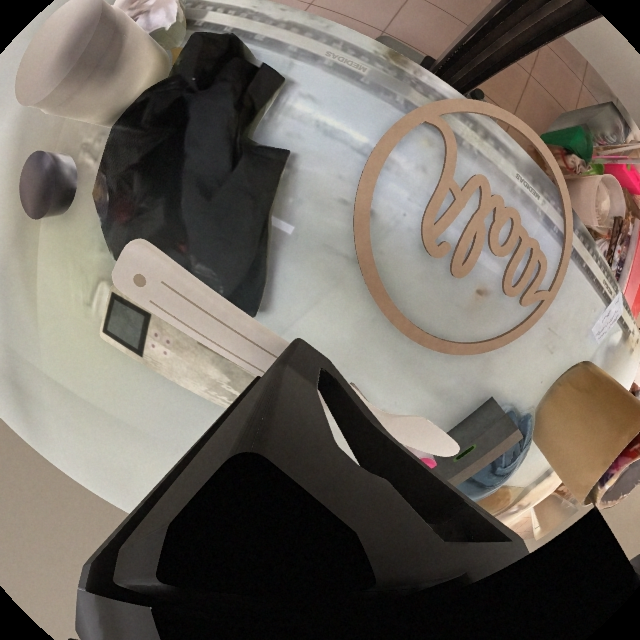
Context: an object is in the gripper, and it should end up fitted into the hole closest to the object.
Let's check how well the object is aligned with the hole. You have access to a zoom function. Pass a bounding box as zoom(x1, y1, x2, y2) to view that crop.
zoom(420, 400, 520, 500)
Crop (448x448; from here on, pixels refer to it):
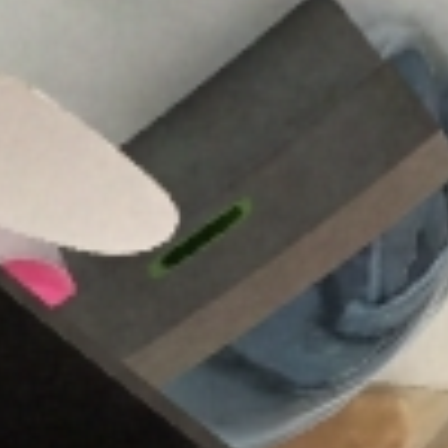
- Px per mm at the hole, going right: 5.8

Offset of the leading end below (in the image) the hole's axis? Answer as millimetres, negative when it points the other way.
+9
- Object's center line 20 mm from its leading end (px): [106, 214]
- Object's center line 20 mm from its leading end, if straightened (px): [106, 210]
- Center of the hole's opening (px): [200, 238]
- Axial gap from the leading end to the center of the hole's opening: 34 mm
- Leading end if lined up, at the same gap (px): [127, 192]
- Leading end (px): [159, 240]

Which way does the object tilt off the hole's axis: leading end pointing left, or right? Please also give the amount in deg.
1° right
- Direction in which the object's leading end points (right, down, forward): [0.70, 0.53, 0.49]
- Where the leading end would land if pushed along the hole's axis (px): [229, 281]

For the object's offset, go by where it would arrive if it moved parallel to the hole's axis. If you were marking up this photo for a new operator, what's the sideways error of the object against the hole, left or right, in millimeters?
Right, 3 mm

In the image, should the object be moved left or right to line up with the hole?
Left
